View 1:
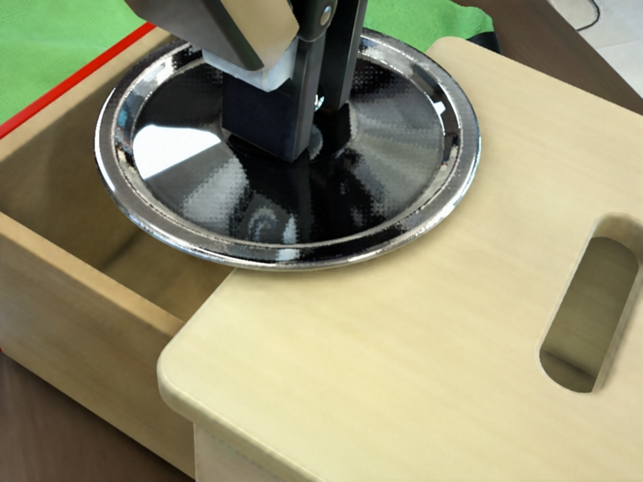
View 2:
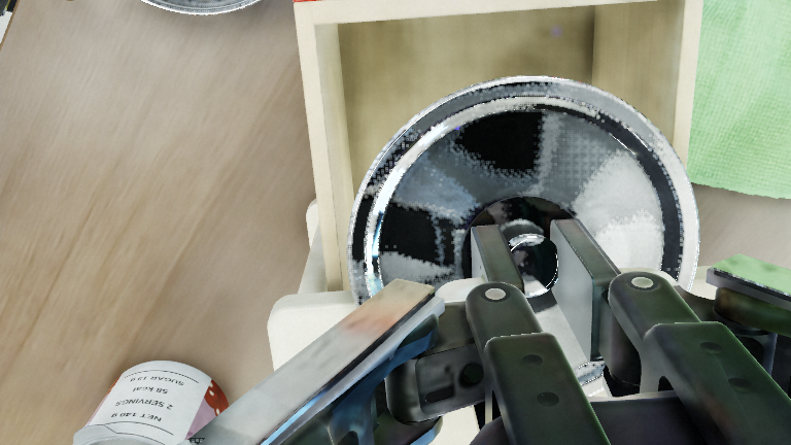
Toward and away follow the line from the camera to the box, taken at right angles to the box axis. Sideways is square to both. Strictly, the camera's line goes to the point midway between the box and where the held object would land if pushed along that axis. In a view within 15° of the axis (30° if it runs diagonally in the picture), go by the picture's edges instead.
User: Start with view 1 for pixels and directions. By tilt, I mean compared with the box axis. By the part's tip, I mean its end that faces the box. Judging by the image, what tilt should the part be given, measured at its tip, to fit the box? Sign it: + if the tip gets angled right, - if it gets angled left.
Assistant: -6°

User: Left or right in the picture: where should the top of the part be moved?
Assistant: Right

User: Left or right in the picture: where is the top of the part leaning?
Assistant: Left

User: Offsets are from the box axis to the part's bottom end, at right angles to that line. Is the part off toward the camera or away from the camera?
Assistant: toward the camera

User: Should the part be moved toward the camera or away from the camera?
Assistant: away from the camera

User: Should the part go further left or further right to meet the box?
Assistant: left

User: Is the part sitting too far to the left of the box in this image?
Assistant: No

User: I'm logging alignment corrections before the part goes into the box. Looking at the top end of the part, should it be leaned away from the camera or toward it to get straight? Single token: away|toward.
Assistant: toward

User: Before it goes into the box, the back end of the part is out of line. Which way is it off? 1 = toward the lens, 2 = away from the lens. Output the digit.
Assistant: 2
